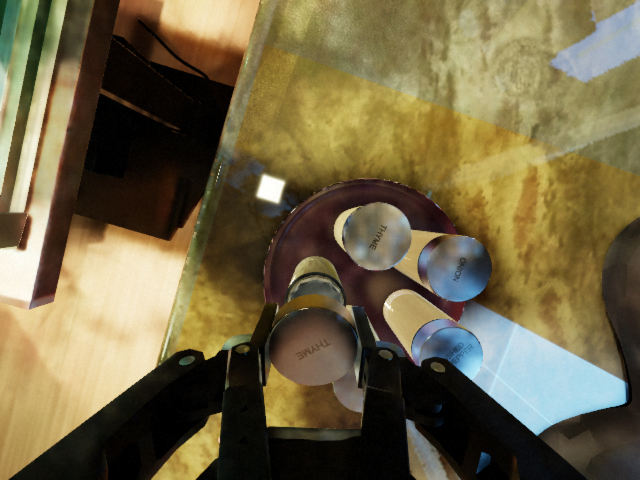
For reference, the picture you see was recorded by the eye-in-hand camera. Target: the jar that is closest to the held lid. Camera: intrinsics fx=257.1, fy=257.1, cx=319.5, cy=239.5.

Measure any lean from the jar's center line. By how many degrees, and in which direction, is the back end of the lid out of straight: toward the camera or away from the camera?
9°, away from the camera

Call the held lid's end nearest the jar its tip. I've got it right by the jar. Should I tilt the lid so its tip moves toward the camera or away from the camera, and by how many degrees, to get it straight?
Tip away from the camera, 9°
